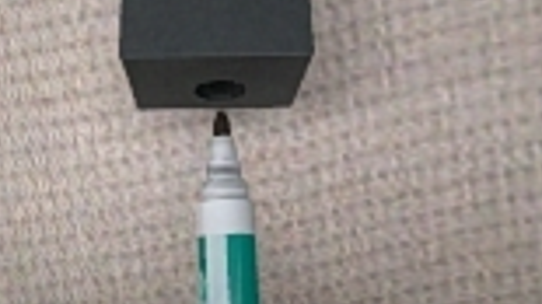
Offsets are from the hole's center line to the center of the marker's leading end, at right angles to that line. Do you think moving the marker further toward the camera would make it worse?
Yes
